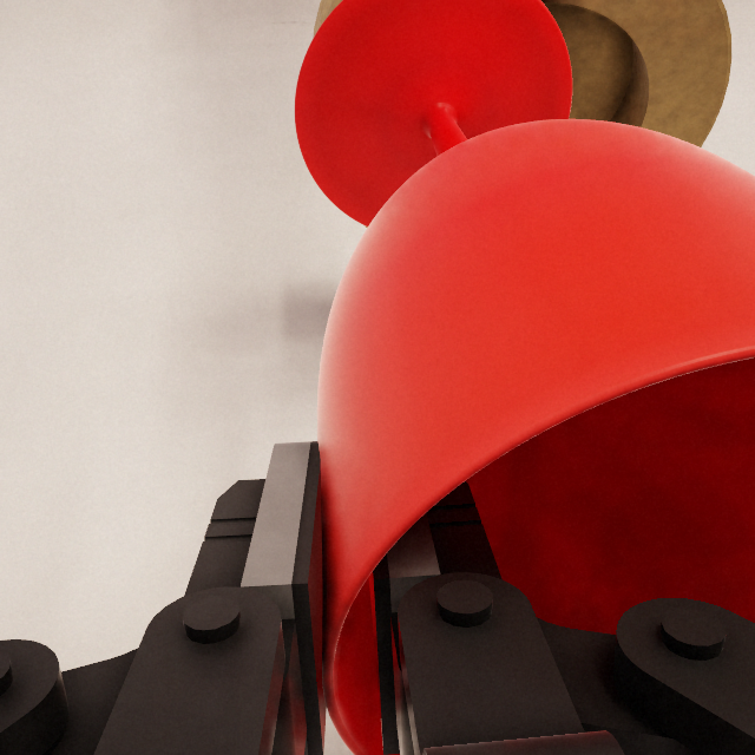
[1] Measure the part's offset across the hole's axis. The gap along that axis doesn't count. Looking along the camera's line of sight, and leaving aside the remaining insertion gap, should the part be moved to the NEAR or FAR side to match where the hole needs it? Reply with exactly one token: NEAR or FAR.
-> FAR
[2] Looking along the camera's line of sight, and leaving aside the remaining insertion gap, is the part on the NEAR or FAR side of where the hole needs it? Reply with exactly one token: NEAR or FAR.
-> NEAR
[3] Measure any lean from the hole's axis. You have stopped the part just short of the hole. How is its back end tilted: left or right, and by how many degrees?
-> Right, 7°
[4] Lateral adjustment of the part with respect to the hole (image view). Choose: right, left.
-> Right
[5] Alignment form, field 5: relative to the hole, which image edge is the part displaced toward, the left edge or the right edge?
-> Left edge
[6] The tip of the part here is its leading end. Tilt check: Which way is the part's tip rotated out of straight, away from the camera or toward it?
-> The tip is rotated 15° away from the camera.
